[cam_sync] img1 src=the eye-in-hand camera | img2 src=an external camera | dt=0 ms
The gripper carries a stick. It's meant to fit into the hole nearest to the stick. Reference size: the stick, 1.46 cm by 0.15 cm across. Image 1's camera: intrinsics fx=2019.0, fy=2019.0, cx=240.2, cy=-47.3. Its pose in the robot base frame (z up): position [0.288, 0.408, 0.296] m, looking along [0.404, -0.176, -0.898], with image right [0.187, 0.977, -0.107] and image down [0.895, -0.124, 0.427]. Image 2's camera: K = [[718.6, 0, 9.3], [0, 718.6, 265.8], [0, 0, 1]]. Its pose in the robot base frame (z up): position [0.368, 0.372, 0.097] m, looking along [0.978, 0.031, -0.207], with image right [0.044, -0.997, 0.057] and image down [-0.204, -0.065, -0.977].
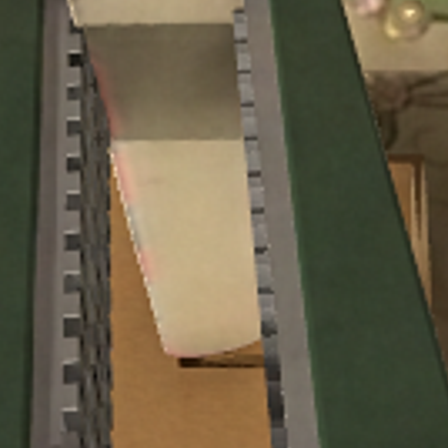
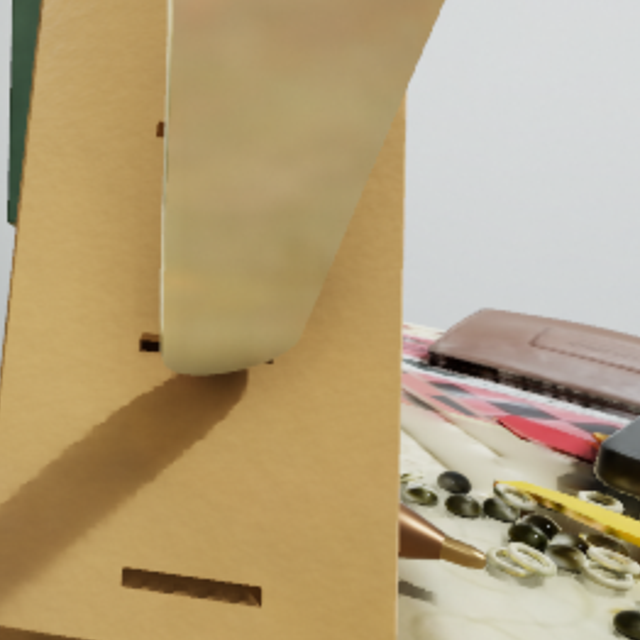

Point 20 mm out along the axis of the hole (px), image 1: [217, 278]

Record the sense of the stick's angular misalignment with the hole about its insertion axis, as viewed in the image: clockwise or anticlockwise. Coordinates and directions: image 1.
anticlockwise

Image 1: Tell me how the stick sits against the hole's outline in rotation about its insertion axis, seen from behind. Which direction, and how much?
Counterclockwise, 15 degrees
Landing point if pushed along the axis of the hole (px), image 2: [223, 366]

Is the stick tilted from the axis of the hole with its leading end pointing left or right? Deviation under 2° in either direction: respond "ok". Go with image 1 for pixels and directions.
ok
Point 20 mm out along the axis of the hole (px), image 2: [235, 333]

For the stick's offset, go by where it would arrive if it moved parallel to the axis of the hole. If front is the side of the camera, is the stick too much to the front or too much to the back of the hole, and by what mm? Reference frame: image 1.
Too much to the back, 2.4 mm.
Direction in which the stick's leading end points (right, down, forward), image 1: [0.03, 0.42, 0.91]

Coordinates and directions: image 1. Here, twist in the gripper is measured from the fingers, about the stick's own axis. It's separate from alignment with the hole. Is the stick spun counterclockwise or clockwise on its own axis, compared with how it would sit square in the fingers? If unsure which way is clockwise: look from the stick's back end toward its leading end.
Counterclockwise
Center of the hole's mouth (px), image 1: [233, 361]
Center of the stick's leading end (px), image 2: [223, 366]
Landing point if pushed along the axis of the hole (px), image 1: [219, 348]
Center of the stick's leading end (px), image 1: [219, 348]
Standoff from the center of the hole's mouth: 0.2 mm
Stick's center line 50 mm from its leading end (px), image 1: [200, 244]
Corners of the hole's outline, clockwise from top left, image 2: [140, 332], [274, 345], [273, 364], [139, 350]
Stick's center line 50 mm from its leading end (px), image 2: [293, 42]
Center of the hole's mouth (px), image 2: [205, 348]

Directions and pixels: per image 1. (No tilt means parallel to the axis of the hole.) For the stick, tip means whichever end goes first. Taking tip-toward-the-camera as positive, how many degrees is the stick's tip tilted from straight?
-19 degrees

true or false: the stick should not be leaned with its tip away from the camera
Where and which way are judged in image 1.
true

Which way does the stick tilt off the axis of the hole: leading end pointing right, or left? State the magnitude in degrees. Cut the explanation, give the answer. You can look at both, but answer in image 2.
Right, 3°

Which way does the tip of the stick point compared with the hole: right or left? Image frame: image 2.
Right
